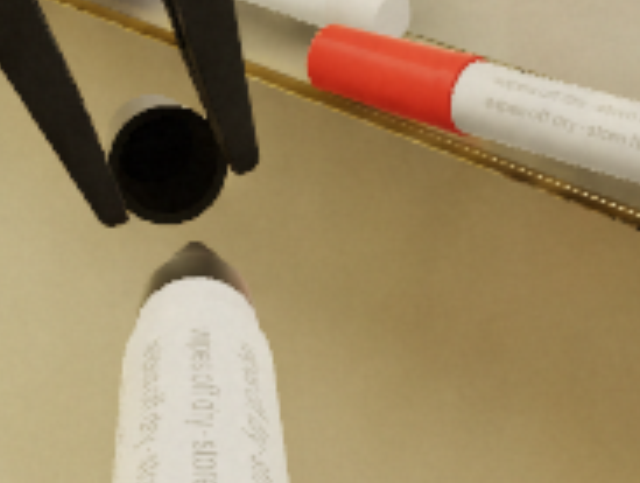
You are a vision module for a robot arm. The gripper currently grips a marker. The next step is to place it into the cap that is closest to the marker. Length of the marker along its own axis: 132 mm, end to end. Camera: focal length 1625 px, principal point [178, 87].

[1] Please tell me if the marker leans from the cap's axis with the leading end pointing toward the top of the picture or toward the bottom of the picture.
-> up

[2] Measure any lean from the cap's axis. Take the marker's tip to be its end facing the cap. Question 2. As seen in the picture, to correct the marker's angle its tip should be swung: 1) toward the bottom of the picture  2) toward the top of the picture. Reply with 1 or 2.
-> 1

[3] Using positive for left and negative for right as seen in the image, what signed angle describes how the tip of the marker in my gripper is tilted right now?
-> -4°

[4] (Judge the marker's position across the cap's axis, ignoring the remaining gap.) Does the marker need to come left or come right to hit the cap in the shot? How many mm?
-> Left, 0.9 mm

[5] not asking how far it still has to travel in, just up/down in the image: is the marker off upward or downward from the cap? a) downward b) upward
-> a

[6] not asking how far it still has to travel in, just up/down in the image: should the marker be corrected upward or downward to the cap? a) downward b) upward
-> b
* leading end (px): [194, 249]
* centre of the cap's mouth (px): [167, 165]
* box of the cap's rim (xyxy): [119, 116, 216, 213]
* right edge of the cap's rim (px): [216, 164]
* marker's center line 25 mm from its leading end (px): [196, 329]
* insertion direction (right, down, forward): [-0.08, -0.06, 1.00]
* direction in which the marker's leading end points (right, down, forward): [0.00, -0.26, 0.97]
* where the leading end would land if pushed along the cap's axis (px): [173, 211]
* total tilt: 12°
